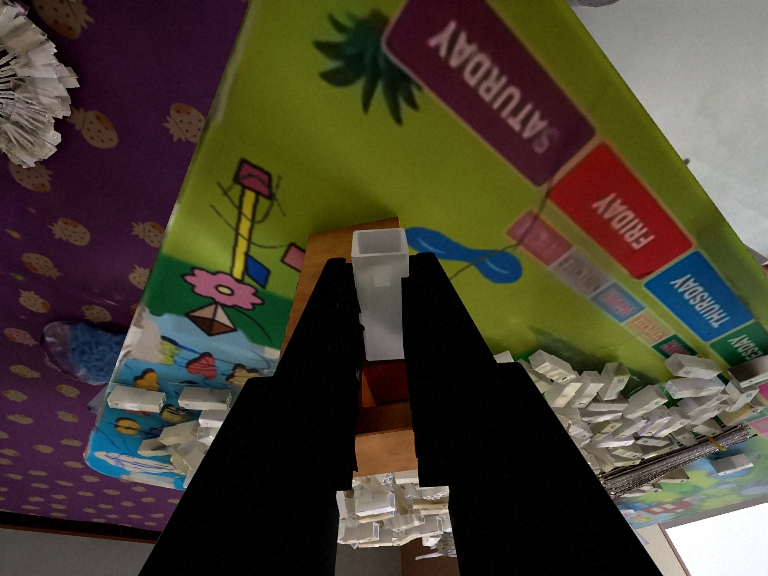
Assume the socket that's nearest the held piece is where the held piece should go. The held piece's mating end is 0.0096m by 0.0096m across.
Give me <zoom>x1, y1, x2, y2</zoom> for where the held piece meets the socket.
<zoom>270, 180, 530, 440</zoom>
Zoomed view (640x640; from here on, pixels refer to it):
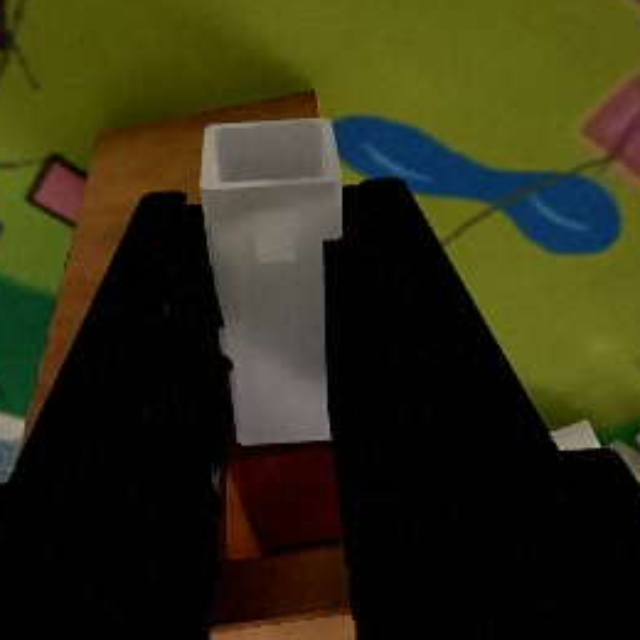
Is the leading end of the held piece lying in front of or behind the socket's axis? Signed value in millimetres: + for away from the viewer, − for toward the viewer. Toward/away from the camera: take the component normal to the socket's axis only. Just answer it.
5
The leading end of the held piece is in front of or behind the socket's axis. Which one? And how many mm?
behind, 5 mm
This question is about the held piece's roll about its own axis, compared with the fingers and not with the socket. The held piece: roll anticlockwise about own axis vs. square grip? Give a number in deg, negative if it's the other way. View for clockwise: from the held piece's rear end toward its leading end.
0
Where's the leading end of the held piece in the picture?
[285, 405]
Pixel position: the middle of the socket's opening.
[281, 500]
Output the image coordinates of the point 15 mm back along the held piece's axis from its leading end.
[277, 273]
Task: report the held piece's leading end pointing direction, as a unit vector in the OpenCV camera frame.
[0.05, 0.80, 0.60]
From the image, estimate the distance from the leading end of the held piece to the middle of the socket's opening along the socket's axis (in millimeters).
6 mm
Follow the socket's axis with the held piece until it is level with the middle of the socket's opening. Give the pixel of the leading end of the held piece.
[298, 446]
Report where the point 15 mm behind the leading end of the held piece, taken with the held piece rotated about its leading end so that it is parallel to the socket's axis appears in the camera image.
[250, 283]
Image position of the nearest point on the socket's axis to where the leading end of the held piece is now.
[267, 460]
